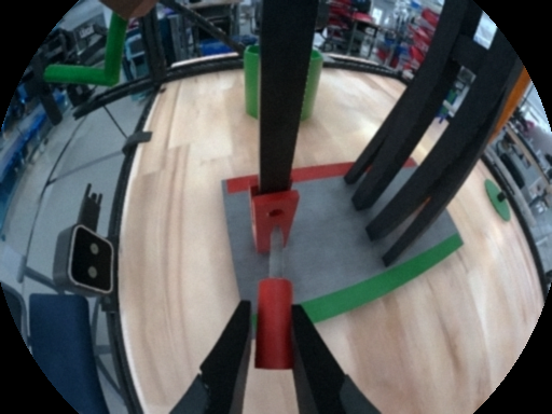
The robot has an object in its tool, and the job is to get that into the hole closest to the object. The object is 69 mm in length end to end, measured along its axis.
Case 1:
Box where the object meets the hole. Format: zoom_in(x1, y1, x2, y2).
zoom_in(200, 170, 310, 280)
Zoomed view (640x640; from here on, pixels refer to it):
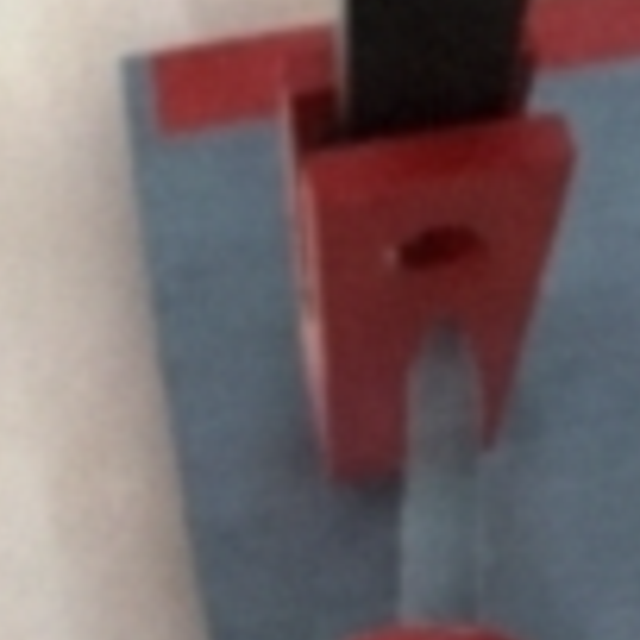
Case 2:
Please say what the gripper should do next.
Tilt the object's tail end 13° to the right and 17° further from the camera, pivoting on its leading end. Move the object 1.1 mm to the right and 5.3 mm nearer to the camera. Then guide it straight in.
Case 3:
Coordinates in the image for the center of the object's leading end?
(446, 321)
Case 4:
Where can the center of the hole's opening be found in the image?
(440, 255)
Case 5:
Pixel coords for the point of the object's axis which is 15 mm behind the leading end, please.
(443, 461)
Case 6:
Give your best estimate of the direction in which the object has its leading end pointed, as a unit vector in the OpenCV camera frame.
[0.02, -0.70, 0.71]
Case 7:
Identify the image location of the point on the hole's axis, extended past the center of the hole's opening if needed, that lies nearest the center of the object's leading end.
(451, 293)
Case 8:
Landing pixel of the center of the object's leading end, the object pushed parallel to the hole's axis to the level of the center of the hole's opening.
(435, 284)
